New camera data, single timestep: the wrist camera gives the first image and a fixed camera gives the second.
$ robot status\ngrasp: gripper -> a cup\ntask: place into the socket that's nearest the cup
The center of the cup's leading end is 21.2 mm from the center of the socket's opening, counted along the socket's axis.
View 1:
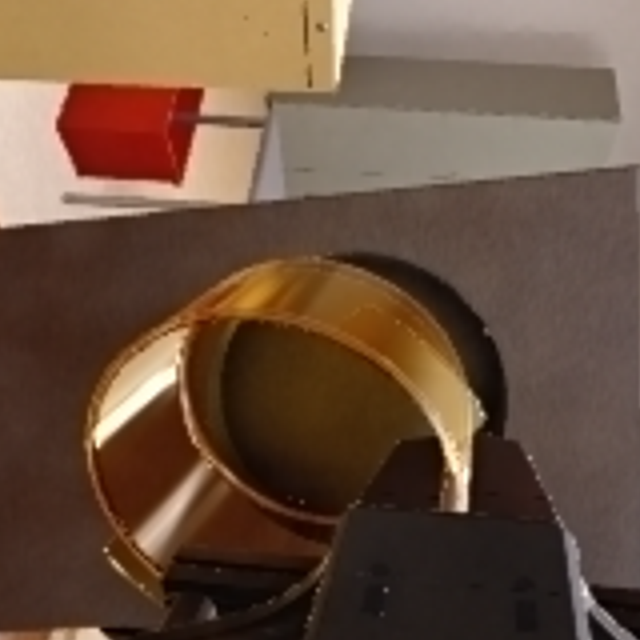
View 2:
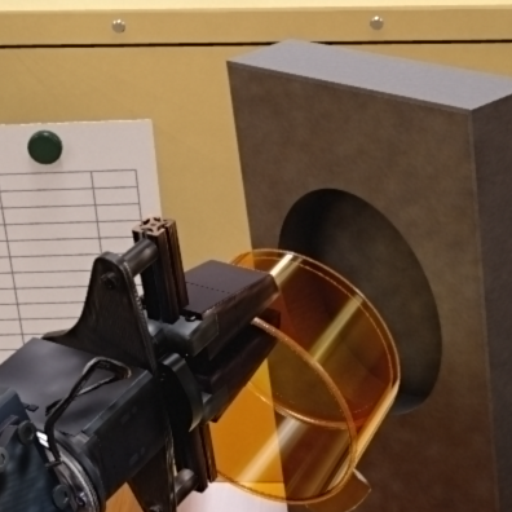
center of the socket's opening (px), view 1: (355, 406)
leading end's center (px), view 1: (319, 402)
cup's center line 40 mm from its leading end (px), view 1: (270, 494)
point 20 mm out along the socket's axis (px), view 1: (351, 421)
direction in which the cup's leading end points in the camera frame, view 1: [0.22, -0.49, 0.85]
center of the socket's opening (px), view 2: (355, 303)
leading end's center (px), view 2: (302, 339)
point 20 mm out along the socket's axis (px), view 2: (313, 322)
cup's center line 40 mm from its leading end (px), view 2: (245, 408)
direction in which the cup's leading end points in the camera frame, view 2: [0.51, -0.57, 0.64]
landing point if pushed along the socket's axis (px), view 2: (346, 318)
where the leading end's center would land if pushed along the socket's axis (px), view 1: (327, 388)

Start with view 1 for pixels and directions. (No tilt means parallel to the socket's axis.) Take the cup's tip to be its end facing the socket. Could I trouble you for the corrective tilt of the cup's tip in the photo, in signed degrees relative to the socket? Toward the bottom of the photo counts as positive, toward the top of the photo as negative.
+19°

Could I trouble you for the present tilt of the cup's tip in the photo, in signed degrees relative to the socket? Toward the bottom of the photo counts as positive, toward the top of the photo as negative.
-19°

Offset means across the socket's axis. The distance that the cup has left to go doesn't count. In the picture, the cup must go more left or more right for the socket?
More right

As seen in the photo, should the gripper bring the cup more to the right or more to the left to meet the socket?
It should bring it more to the right.

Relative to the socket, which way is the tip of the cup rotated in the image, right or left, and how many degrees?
Right, 10 degrees

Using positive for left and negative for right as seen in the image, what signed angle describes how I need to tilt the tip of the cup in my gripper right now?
10°

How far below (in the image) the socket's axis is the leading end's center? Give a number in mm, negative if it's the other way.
-5.2
